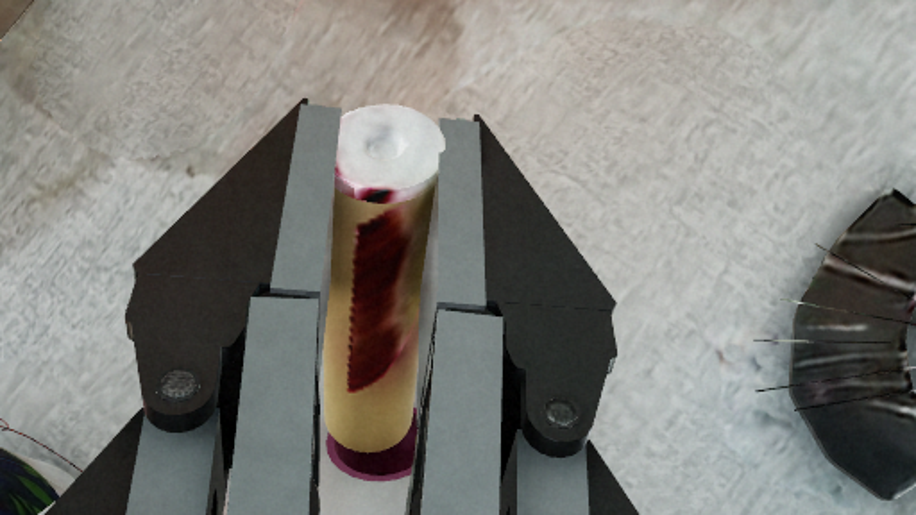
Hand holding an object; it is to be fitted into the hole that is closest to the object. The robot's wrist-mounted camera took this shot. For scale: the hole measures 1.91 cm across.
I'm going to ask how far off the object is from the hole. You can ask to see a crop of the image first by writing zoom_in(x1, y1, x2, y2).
zoom_in(140, 65, 590, 515)
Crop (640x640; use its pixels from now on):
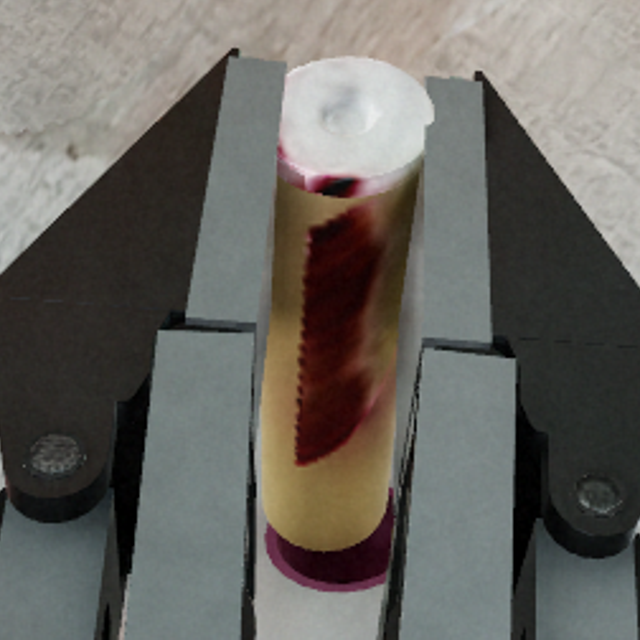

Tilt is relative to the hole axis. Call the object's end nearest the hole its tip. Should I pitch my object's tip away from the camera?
No.

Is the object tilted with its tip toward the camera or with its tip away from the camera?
It's tilted 16° with its tip away from the camera.

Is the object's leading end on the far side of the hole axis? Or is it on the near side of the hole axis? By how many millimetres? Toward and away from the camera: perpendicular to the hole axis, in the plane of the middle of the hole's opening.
Far side, 2 mm

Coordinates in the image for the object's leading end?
(325, 497)

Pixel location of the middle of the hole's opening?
(345, 533)

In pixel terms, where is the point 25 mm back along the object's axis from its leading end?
(331, 388)

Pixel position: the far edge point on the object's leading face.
(323, 444)

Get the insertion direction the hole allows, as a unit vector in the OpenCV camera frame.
[-0.01, 0.84, 0.55]

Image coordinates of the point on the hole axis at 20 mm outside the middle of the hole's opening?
(340, 420)

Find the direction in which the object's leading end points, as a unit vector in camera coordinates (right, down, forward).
[-0.10, 0.66, 0.75]

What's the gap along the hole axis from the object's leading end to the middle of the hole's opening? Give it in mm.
5 mm

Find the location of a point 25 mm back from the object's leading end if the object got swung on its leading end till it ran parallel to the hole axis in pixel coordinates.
(316, 349)

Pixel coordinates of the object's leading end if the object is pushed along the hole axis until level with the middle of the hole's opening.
(326, 525)

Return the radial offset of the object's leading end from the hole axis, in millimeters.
3 mm
